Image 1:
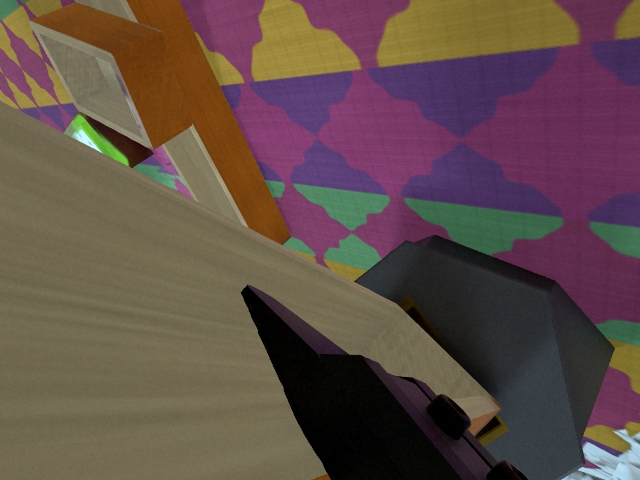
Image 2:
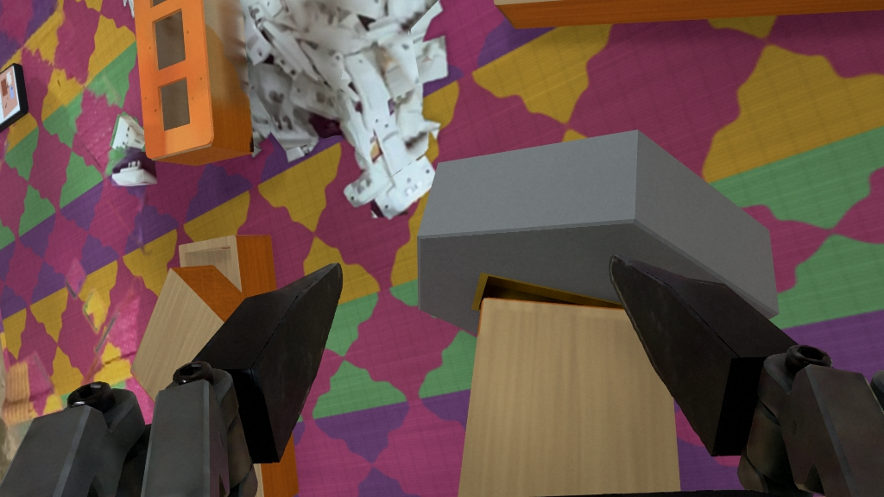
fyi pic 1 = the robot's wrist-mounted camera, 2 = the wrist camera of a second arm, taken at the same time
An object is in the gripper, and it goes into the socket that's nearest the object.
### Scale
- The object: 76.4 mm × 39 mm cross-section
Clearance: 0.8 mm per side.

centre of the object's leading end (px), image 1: (421, 376)
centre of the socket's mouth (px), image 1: (422, 379)
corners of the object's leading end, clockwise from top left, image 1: (397, 304), (502, 406), (449, 461), (353, 351)
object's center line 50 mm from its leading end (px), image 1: (391, 374)
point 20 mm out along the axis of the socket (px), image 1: (414, 381)
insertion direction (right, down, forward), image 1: [0.43, 0.24, 0.87]
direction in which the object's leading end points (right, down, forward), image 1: [0.47, 0.29, 0.84]
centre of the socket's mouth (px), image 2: (565, 312)
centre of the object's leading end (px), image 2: (567, 320)
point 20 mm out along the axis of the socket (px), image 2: (560, 353)
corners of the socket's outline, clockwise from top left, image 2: (488, 275), (670, 315), (632, 344), (478, 309)
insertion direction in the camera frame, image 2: [0.22, -0.86, 0.47]
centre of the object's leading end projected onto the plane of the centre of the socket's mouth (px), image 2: (568, 313)
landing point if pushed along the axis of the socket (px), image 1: (422, 376)
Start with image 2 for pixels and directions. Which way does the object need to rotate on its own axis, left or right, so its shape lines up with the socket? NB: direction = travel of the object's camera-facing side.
right
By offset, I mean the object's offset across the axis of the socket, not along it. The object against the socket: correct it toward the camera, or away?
toward the camera
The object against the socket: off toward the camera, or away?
away
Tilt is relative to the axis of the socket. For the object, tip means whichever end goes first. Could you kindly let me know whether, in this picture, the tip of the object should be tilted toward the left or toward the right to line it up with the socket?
The tip should be tilted toward the right.
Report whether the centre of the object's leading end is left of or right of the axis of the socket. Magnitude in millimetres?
right, 1.3 mm
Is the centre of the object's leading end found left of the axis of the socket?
no
